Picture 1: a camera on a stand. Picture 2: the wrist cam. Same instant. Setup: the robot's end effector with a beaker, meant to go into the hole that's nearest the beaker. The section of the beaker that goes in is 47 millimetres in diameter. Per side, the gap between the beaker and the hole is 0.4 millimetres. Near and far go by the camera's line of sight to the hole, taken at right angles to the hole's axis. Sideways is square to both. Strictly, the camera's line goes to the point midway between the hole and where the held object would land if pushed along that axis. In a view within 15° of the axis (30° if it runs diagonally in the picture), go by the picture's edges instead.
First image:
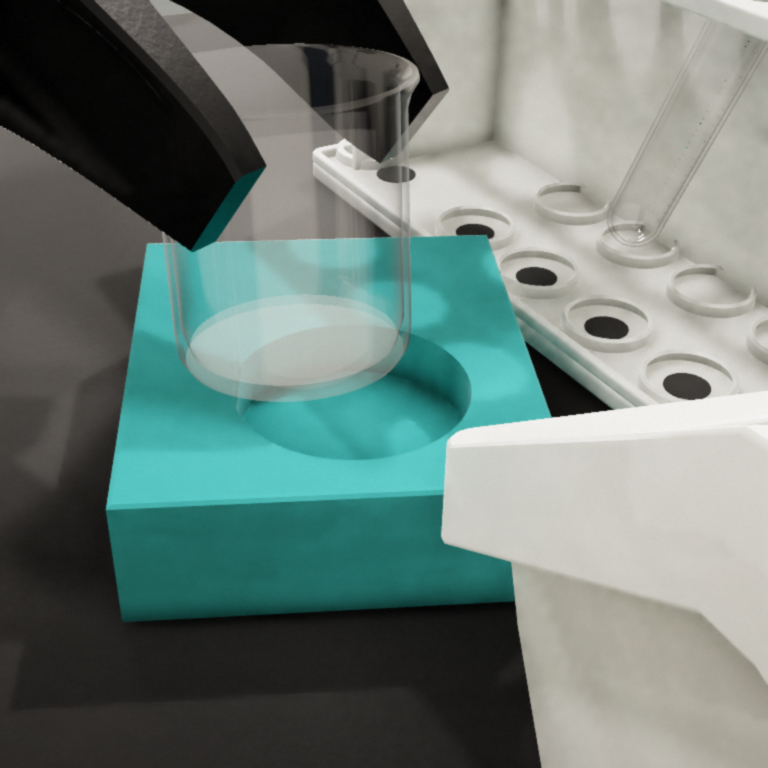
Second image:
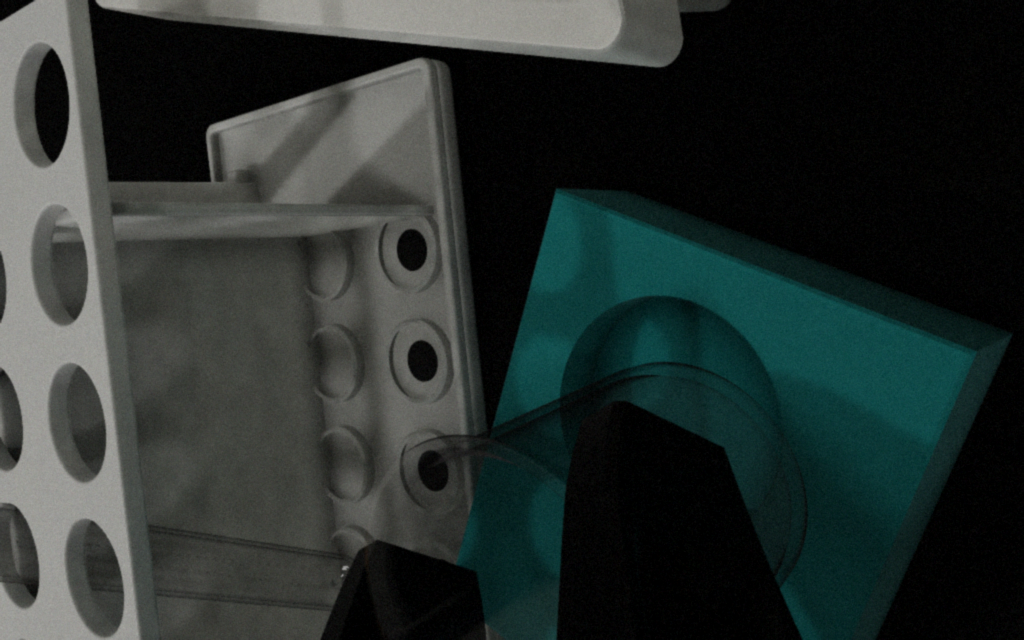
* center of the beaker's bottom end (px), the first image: (295, 349)
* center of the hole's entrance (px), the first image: (351, 386)
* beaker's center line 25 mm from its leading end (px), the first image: (287, 232)
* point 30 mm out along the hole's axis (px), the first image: (352, 253)
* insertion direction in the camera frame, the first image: [-0.02, 0.83, 0.56]
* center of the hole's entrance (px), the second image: (661, 421)
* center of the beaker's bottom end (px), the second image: (687, 483)
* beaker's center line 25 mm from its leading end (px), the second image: (612, 535)
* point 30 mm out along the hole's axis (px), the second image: (570, 453)
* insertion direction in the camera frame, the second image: [0.63, -0.09, 0.77]
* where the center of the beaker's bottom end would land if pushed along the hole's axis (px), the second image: (701, 476)
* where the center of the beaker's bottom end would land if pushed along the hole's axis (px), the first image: (295, 371)
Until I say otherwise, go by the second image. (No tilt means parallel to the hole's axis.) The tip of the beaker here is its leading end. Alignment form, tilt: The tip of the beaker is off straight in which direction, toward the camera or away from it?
The tip is off straight by 3° toward the camera.
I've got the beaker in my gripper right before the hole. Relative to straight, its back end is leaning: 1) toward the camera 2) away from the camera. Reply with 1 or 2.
2
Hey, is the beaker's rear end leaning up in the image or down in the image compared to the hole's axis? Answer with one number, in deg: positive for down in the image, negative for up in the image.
+5
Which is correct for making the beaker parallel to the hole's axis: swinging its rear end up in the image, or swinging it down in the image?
up
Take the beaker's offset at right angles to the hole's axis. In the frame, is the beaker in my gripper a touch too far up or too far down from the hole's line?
down
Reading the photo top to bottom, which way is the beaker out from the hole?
Toward the bottom
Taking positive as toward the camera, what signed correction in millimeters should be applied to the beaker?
-3.1 mm
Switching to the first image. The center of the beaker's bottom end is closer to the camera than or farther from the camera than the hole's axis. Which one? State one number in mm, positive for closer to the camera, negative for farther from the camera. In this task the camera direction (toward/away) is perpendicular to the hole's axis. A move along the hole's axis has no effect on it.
-5.6
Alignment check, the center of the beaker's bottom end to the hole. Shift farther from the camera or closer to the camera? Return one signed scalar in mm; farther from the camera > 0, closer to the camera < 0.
-5.6
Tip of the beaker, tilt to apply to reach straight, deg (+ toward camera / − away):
-6°
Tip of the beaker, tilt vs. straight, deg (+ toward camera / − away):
6°
